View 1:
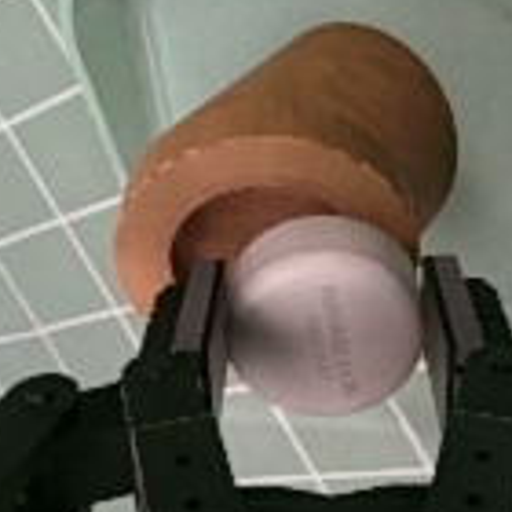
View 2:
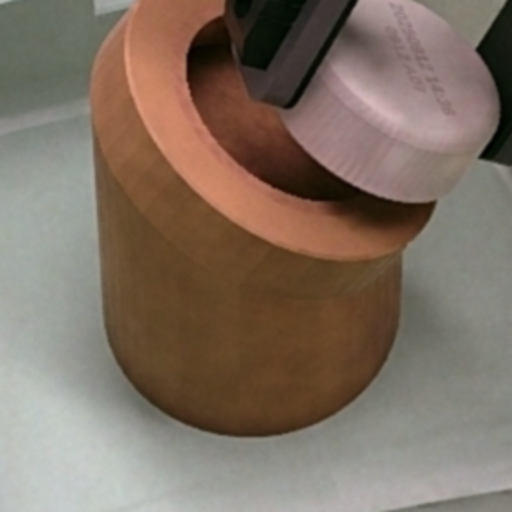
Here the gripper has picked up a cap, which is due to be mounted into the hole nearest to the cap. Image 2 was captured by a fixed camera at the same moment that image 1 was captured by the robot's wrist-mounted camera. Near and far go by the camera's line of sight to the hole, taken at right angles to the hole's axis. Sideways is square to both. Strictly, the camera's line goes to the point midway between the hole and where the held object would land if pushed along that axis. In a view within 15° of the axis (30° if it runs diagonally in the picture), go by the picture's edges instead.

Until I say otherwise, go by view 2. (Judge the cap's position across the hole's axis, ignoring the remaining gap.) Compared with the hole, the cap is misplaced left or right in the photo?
Right
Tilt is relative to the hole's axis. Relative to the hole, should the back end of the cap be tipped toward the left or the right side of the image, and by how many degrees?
Toward the right side, 5 degrees
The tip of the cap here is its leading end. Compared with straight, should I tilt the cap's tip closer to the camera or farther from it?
Farther from the camera.
